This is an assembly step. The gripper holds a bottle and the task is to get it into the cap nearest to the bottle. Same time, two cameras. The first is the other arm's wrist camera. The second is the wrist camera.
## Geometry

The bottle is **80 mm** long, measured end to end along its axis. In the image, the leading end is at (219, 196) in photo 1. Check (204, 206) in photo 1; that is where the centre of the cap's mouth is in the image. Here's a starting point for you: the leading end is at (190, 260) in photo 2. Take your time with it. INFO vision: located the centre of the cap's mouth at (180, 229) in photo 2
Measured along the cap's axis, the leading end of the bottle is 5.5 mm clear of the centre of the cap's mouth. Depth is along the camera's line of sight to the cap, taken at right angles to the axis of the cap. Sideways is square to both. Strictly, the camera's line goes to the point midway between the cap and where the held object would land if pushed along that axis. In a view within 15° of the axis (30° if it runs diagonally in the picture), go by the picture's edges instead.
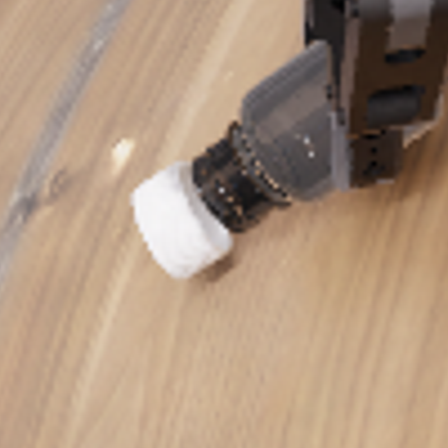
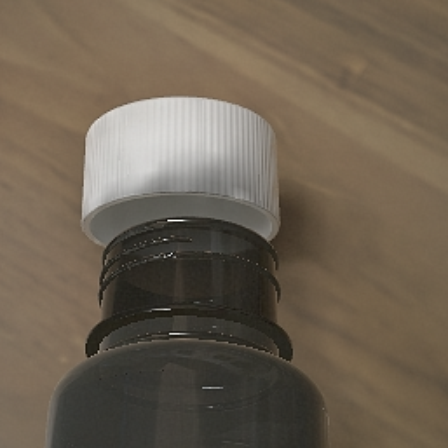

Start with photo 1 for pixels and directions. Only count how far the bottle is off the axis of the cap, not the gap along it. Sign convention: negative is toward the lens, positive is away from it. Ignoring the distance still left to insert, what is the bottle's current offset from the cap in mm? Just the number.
2.4

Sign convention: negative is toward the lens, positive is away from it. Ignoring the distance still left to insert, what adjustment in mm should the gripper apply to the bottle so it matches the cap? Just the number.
-2.4

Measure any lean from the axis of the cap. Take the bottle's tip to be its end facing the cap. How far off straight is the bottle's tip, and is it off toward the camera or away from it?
8°, away from the camera

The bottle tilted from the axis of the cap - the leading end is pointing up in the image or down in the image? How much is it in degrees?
Down, 7 degrees

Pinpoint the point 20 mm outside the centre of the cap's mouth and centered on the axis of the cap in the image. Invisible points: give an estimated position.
(254, 175)

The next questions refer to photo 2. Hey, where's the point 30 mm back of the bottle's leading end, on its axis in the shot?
(187, 417)

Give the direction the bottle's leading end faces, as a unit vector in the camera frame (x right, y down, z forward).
[0.03, -0.82, 0.57]

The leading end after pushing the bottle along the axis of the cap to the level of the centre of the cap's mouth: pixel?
(190, 232)

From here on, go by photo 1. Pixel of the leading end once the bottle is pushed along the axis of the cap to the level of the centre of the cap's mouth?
(206, 204)
